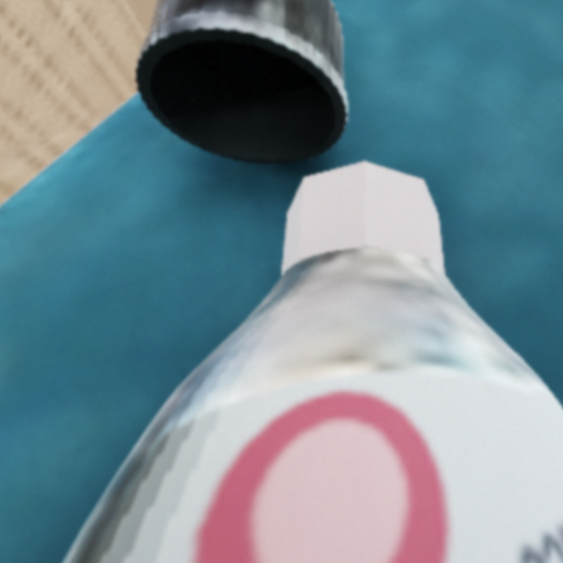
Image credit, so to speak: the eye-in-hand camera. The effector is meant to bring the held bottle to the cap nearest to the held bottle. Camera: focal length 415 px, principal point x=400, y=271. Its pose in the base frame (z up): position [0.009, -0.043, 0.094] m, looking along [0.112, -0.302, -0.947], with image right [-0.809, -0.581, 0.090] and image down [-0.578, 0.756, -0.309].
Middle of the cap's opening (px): x=249, y=111
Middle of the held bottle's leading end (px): x=364, y=213
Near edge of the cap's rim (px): x=237, y=40
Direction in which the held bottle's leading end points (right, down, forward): [-0.05, -0.89, 0.46]
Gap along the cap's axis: 14 mm
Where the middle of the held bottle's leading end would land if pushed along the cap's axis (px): x=363, y=148

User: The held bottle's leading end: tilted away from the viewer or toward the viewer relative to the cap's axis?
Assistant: Away

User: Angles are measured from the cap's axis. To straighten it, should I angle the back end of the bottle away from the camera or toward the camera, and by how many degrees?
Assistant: Away from the camera, 9 degrees

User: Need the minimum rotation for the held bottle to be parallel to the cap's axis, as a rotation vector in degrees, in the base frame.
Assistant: [-7, -6, 0]

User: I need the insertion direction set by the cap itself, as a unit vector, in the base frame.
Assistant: [0.61, -0.79, 0.00]

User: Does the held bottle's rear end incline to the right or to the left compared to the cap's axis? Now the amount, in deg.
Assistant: 1° left

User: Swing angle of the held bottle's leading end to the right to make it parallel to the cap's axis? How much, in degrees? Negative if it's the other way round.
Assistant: -1

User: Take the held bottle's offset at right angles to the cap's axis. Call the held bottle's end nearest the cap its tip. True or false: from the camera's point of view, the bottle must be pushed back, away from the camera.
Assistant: False

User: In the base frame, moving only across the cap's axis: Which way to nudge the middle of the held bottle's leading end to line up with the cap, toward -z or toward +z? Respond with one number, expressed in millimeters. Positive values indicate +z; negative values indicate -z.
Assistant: 10

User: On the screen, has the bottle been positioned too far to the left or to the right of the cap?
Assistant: It has been positioned too far to the right.
